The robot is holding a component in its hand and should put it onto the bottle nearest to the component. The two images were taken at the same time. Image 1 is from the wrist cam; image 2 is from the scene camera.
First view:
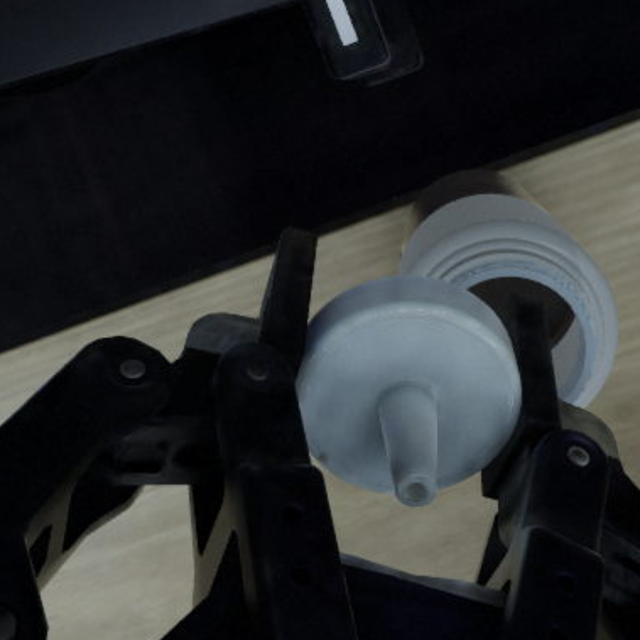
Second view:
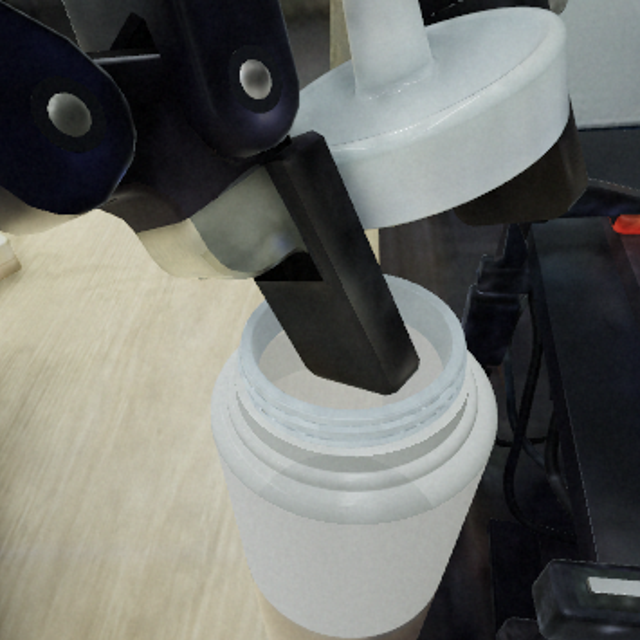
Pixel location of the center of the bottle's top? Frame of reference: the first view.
[508, 351]
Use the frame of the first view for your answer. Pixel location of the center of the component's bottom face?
[404, 372]
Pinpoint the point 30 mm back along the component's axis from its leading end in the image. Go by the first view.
[415, 477]
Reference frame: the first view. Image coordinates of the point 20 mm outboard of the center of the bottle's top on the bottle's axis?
[517, 380]
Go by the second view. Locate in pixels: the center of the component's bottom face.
[409, 153]
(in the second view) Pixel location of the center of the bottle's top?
[348, 334]
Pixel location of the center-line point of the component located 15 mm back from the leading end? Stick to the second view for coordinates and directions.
[387, 43]
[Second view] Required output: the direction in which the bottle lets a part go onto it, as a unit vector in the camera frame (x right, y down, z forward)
[0.13, 0.68, 0.73]
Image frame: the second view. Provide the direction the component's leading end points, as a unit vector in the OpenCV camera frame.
[0.40, 0.67, 0.62]
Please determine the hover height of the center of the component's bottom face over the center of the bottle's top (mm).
19.2 mm
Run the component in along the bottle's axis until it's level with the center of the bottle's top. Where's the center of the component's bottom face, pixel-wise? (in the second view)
[396, 263]
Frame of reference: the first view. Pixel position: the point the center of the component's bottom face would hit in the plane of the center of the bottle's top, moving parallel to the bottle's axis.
[406, 345]
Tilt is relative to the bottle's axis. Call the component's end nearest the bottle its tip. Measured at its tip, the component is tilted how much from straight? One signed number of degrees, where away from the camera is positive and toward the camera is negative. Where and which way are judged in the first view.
-16°
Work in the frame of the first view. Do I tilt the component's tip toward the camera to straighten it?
No.
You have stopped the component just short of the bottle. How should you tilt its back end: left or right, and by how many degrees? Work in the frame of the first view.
Left, 3°
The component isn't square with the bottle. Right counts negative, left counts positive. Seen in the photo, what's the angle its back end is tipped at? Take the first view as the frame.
-3°
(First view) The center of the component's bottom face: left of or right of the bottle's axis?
Left
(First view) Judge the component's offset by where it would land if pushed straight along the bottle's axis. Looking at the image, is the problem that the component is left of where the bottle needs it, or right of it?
It's left of it.
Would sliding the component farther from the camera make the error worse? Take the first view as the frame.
No
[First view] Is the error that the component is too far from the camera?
No
